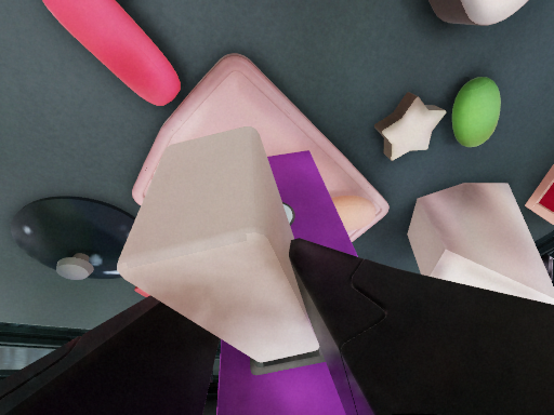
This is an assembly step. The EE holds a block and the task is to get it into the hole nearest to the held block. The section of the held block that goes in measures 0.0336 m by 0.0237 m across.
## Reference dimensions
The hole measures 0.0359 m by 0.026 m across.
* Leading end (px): (283, 310)
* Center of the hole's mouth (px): (283, 312)
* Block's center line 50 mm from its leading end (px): (240, 241)
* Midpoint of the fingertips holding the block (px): (261, 259)
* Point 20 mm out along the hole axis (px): (279, 287)
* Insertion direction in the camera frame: [0.11, 0.75, 0.66]
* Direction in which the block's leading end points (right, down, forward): [0.24, 0.66, 0.71]
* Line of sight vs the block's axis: 23°
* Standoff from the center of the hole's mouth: 3.3 mm
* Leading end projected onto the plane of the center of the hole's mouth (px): (284, 313)
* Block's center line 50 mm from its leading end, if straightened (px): (267, 223)
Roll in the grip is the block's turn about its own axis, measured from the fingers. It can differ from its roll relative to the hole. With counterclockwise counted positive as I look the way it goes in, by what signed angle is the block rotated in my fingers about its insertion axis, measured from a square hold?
-3°
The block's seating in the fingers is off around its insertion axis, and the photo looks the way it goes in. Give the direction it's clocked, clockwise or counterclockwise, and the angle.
clockwise, 3°
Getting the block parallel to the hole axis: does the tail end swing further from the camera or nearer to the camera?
Further
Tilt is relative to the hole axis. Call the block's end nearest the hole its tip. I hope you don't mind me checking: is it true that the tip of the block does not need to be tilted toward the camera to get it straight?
No
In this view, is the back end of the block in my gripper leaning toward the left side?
Yes
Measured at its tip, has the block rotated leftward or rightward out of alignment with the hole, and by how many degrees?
Rightward, 9°
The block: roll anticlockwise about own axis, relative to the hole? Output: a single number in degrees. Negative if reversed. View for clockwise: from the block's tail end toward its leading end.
-1
